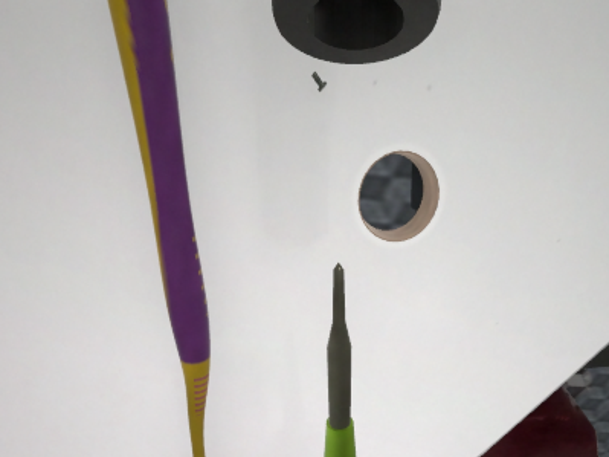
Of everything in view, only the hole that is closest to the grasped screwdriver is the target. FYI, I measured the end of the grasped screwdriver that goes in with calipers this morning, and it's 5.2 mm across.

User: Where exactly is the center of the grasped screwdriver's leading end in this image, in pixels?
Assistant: [338, 261]

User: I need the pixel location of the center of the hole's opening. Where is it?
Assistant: [355, 23]

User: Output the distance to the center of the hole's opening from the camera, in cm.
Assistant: 5.4 cm

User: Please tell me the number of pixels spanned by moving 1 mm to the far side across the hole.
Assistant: 5.5

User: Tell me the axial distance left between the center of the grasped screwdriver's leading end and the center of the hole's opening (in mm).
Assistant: 25 mm

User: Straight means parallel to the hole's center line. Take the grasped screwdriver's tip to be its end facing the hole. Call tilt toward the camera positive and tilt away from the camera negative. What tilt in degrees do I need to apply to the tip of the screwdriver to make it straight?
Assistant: -10°

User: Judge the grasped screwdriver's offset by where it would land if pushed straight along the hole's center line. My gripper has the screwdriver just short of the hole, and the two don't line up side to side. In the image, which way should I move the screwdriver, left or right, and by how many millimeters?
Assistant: Right, 2 mm

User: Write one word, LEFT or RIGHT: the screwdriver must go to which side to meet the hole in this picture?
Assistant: RIGHT

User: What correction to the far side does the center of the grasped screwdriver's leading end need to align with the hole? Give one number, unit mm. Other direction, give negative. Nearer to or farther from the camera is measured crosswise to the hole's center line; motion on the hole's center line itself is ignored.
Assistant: 5

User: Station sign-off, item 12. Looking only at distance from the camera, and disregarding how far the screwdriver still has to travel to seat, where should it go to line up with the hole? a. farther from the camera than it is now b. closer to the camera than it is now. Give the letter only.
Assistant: a
